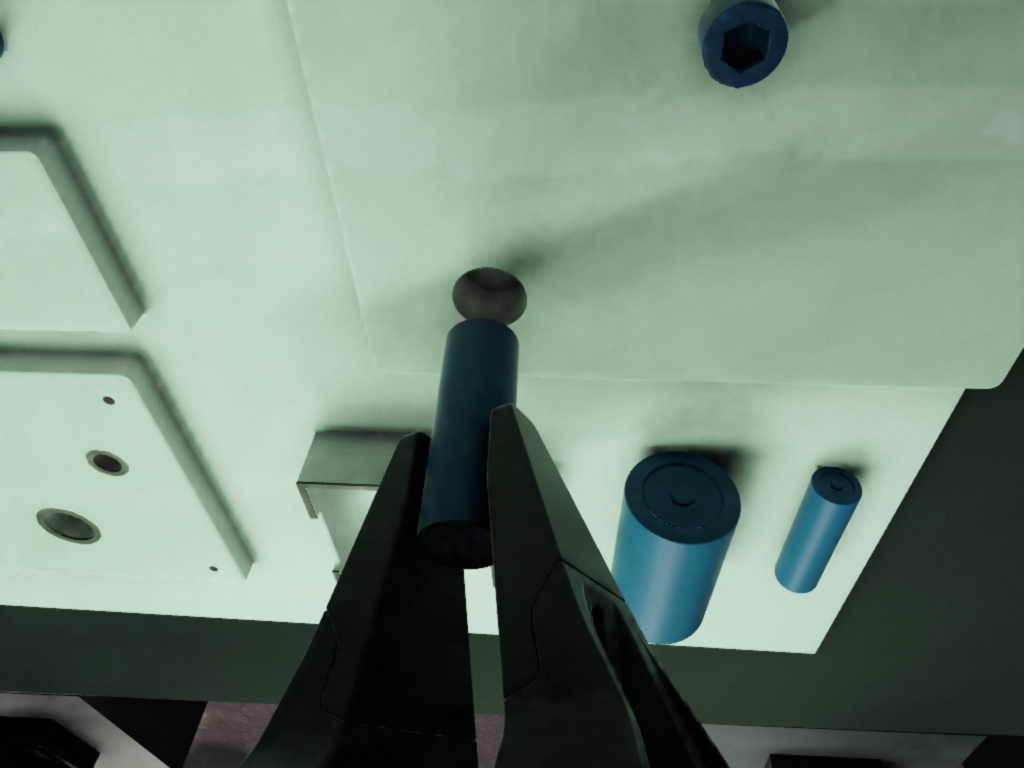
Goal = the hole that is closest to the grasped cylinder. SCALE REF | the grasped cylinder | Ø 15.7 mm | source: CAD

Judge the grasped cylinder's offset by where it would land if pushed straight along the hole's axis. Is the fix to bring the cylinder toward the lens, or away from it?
Toward the lens, 1.8 mm.
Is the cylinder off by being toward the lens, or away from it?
Away from the lens, 1.8 mm.
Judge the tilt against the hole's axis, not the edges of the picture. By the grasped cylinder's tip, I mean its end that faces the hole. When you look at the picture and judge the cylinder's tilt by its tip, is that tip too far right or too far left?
The tip is too far left.
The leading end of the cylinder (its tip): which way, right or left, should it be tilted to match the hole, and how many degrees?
Right, 3°
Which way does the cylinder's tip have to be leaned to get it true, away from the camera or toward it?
Away
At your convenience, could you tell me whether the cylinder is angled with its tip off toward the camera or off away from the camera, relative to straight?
Toward
